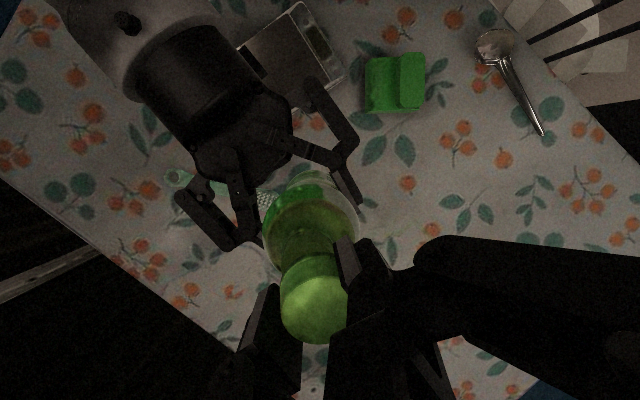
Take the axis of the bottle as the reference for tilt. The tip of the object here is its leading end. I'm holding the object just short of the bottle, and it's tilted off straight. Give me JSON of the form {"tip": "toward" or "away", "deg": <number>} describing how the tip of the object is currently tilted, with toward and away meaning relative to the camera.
{"tip": "toward", "deg": 10}

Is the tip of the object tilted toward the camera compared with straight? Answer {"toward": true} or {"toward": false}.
{"toward": true}

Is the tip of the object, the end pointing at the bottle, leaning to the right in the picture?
No

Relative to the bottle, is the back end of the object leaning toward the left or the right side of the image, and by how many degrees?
Toward the right side, 7 degrees

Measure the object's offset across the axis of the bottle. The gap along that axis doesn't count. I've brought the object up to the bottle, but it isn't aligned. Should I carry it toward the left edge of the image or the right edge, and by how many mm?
The left edge, 4.5 mm

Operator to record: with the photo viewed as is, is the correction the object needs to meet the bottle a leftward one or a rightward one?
Leftward

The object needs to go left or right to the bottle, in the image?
Left
